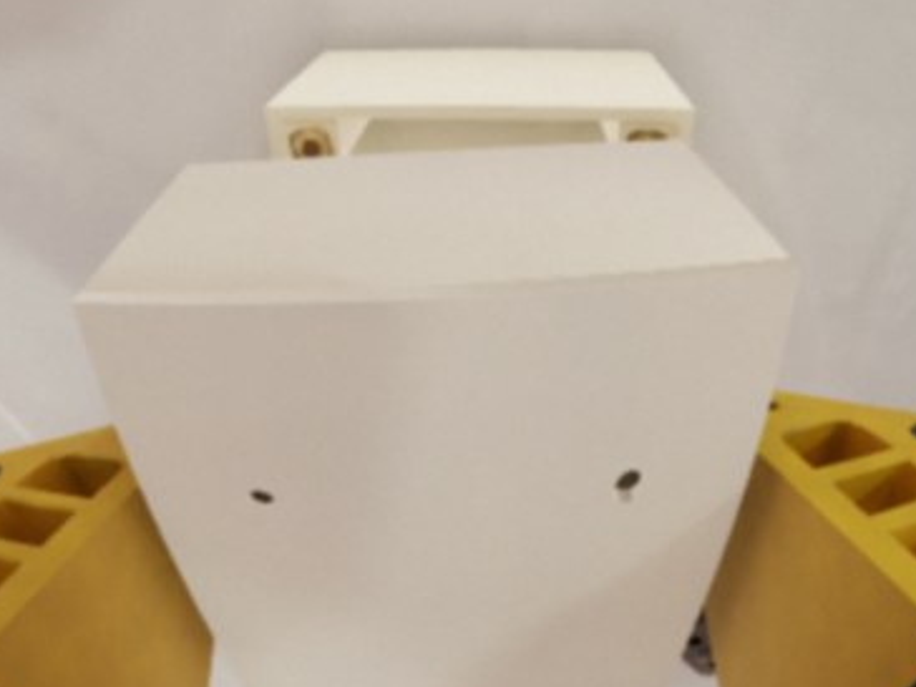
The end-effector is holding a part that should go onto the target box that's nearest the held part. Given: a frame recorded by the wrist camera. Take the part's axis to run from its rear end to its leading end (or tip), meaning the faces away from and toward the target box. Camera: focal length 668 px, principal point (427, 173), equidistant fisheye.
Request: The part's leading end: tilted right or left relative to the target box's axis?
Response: Left
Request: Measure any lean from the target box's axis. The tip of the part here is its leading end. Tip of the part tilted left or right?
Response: Left
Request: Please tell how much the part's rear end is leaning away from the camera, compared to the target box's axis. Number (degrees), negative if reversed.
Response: -7
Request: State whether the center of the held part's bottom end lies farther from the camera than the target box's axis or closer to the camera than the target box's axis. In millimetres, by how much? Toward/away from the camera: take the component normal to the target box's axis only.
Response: 0.3 mm farther
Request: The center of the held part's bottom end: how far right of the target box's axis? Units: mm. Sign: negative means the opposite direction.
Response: -3.3
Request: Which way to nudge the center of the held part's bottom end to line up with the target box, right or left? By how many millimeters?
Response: 3.3 mm right
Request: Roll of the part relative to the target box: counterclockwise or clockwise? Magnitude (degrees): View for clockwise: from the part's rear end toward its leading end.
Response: 1° counterclockwise
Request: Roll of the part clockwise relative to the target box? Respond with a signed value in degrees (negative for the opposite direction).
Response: -1
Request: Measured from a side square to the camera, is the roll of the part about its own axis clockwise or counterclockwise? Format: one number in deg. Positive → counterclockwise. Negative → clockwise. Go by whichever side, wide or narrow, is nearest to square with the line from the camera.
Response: +1
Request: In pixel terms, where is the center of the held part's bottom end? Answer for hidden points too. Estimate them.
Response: (450, 462)
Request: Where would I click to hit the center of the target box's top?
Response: (478, 375)
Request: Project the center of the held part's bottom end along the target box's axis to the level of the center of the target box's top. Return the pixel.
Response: (461, 375)
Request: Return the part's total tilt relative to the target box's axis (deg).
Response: 9
